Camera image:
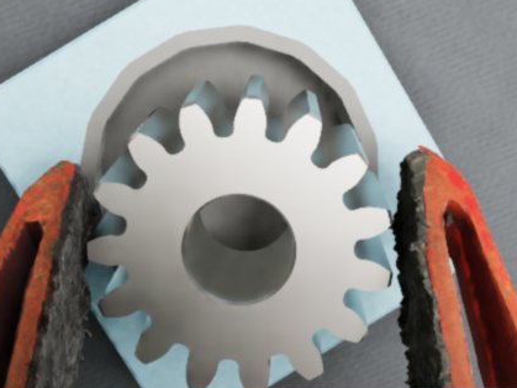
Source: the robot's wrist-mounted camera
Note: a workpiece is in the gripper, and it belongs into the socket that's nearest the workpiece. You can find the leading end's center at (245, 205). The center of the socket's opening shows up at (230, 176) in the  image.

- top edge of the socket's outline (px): (230, 41)
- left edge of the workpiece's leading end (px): (115, 203)
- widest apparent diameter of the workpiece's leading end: 261 px
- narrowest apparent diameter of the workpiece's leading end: 254 px
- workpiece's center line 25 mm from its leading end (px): (238, 249)
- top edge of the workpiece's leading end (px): (245, 74)
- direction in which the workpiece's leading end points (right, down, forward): [0.04, -0.12, 0.99]
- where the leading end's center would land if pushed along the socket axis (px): (242, 197)
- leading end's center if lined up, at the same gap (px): (233, 183)
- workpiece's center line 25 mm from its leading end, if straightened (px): (259, 241)
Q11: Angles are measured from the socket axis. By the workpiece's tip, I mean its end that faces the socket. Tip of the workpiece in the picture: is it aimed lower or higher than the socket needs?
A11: higher
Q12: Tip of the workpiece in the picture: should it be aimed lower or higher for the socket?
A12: lower
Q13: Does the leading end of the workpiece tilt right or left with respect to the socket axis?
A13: right
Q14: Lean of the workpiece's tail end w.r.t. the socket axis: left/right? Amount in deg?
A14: left, 6°
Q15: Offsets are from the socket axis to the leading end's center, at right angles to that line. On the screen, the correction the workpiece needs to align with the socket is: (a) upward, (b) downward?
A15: (a) upward
